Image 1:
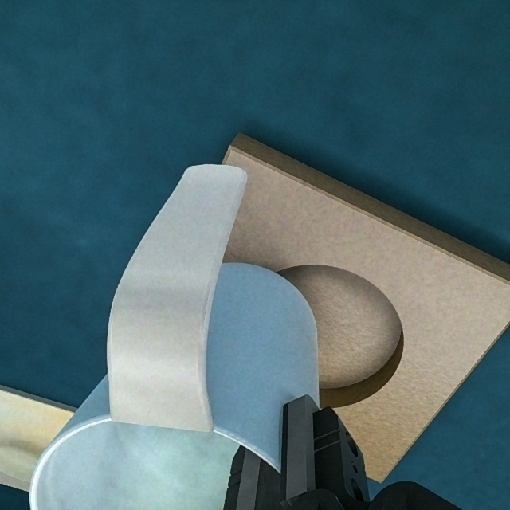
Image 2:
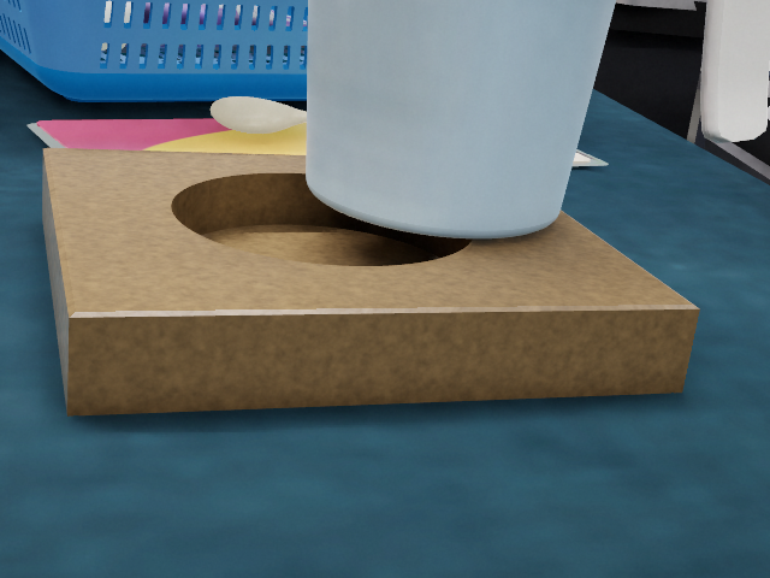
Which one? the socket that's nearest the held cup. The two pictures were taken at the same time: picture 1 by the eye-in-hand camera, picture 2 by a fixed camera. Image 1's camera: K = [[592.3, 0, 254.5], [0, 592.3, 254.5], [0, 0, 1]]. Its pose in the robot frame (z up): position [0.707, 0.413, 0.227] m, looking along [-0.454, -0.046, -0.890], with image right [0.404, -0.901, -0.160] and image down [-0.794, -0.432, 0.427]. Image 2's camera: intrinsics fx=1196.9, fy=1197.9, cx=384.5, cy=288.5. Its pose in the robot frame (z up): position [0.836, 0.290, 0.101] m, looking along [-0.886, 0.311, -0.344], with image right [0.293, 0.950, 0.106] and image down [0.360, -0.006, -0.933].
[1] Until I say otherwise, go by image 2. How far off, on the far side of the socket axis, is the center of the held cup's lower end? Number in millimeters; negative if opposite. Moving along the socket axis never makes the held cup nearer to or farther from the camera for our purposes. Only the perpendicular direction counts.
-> +18.5
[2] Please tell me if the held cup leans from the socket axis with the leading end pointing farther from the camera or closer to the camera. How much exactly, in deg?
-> 1 degree farther
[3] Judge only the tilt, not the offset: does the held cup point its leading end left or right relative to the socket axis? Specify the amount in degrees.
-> 1 degree left
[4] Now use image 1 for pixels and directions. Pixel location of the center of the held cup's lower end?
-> [241, 328]
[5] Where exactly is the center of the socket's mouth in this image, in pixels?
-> [316, 340]
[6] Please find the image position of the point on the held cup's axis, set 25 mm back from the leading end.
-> [229, 363]
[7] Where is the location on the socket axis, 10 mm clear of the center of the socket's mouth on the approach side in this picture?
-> [314, 354]
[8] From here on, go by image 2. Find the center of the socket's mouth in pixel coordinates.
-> [324, 214]
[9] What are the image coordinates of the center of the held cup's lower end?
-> [431, 199]
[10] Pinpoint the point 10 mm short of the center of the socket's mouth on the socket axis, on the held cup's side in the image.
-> [328, 173]
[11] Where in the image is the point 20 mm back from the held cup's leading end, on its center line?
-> [442, 120]
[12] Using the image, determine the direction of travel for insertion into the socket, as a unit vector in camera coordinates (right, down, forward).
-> [-0.11, 0.93, 0.34]
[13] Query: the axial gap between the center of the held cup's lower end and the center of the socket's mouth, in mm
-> 1.3
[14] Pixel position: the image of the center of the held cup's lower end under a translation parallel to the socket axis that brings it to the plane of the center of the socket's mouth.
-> [431, 204]
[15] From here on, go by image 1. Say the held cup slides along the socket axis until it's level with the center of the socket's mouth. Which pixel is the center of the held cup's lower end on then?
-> [242, 326]
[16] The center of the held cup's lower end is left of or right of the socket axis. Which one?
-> Left
